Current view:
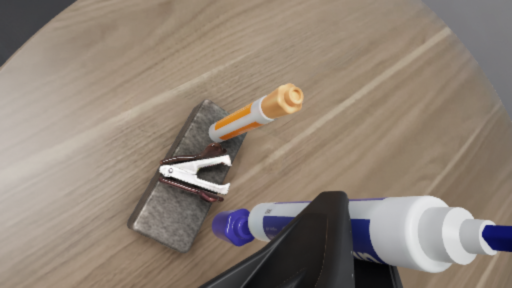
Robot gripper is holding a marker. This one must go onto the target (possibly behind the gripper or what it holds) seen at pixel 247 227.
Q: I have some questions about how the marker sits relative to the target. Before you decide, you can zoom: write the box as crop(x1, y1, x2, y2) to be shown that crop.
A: crop(220, 170, 320, 270)
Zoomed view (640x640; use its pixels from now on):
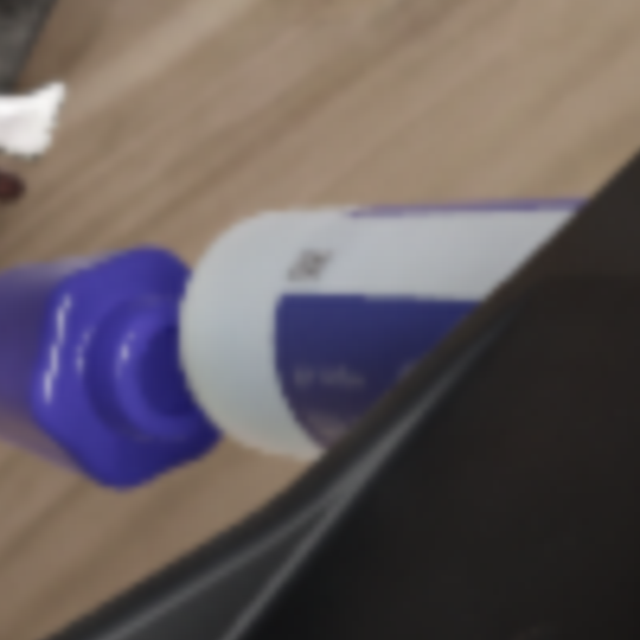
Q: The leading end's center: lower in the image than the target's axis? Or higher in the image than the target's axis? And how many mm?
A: Higher, 3.7 mm
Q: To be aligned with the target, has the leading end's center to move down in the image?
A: Yes
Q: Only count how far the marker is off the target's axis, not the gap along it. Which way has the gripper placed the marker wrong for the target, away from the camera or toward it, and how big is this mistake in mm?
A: Away from the camera, 1.4 mm.
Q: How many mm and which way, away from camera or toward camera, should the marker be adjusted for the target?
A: 1.4 mm toward the camera.
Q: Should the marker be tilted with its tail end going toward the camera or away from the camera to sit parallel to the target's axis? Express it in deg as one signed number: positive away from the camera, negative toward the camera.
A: 5
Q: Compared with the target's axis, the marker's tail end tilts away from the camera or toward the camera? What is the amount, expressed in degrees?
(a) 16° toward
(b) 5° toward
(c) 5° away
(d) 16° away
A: b
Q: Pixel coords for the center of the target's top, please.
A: (177, 371)
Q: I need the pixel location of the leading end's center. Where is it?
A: (285, 330)
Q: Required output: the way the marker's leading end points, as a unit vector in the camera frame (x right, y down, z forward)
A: [-0.41, 0.18, 0.89]
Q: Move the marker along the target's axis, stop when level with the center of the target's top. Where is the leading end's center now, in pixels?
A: (197, 324)
